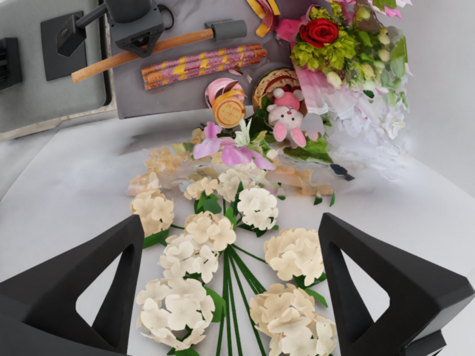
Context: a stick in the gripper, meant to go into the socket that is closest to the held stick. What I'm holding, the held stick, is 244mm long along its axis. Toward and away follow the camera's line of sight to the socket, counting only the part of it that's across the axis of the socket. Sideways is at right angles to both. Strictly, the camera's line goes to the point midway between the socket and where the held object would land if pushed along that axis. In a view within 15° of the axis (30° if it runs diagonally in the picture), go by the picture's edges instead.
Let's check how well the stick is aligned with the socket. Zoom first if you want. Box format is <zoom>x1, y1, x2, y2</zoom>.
<zoom>150, 0, 250, 100</zoom>
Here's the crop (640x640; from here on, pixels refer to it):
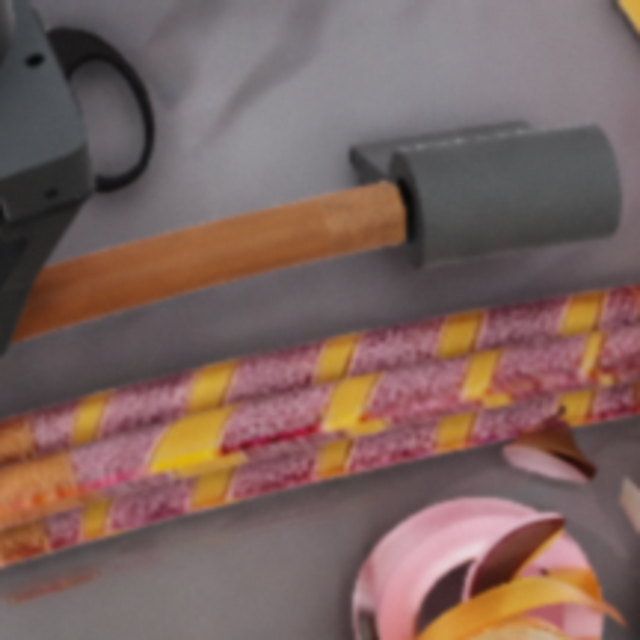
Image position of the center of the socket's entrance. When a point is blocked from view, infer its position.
x=405, y=210
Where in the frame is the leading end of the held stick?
x=395, y=211
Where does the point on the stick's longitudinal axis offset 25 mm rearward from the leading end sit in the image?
x=309, y=230
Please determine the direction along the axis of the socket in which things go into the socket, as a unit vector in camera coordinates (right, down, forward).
[0.93, -0.30, 0.19]
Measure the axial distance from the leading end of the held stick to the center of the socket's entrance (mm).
4
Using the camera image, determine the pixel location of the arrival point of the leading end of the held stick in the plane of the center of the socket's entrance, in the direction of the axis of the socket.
x=410, y=209
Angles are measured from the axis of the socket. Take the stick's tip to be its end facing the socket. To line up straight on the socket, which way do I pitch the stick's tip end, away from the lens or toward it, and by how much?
Toward the lens, 7°
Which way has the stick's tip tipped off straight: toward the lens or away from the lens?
Away from the lens, by 7°.
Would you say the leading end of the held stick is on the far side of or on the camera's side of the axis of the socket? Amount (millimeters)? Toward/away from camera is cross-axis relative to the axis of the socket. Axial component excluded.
Unclear from this view: probably between 14 mm to the camera's side and 0 mm. A closer look or another angle would help.
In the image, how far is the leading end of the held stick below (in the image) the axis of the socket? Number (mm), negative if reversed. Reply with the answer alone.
0
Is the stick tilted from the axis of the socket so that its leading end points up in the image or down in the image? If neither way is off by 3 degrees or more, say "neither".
neither
